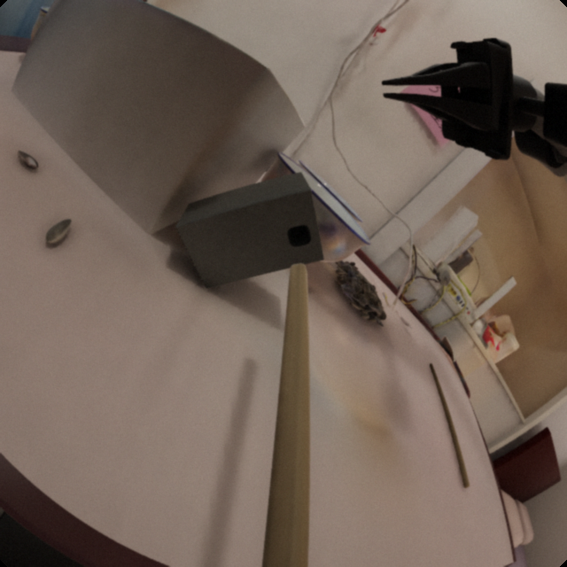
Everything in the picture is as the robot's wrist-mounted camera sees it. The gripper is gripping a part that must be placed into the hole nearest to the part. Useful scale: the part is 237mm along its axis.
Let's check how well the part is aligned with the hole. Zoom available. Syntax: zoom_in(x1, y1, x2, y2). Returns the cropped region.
zoom_in(220, 180, 350, 310)
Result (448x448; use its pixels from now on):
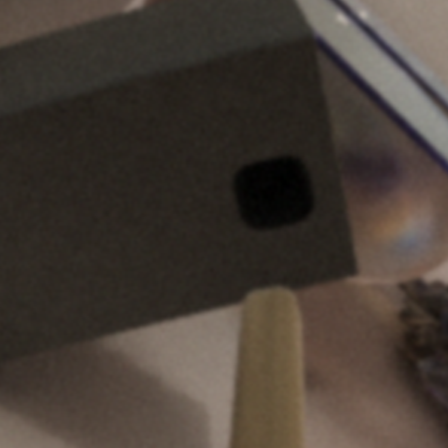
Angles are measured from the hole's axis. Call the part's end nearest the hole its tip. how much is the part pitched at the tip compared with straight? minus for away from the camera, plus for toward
-10°
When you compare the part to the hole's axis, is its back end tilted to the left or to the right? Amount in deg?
6 deg left
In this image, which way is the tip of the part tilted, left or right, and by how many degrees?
Right, 6 degrees
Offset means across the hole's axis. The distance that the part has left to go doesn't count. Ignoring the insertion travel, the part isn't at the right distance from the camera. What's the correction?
Move it farther from the camera.
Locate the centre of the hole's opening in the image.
[274, 193]
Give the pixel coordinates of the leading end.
[271, 309]
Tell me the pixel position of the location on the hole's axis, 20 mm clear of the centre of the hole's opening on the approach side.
[293, 264]
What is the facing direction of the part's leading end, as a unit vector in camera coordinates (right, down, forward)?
[0.06, -0.50, 0.86]
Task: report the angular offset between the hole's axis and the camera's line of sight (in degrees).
29
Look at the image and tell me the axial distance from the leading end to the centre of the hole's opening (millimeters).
32.1
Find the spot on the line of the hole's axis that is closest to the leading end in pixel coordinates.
[308, 317]
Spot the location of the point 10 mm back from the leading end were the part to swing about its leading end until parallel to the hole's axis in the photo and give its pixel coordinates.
[283, 359]
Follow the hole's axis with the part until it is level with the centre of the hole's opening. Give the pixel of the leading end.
[243, 186]
